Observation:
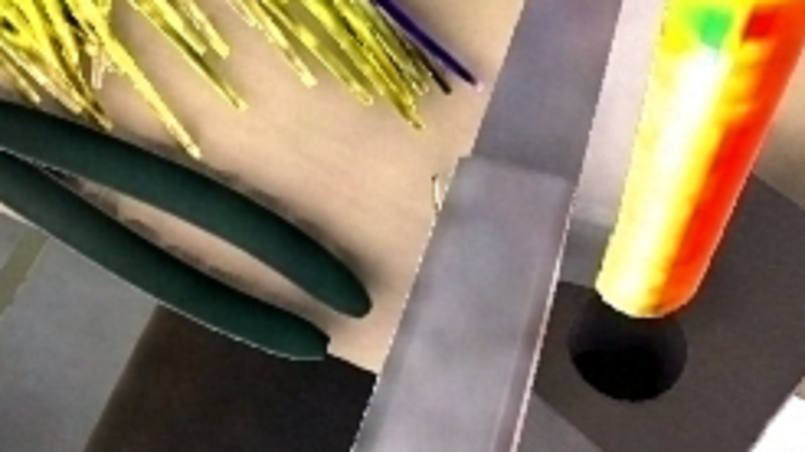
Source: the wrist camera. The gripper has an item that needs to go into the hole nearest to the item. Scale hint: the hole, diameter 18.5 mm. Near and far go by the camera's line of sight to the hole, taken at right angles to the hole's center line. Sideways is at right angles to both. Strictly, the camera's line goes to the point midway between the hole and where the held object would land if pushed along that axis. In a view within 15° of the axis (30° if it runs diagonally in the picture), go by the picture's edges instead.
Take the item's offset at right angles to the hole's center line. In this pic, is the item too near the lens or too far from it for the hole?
Too far

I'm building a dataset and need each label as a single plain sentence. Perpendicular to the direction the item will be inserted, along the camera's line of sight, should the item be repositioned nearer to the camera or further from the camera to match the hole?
It should be repositioned nearer to the camera.

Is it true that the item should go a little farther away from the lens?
No
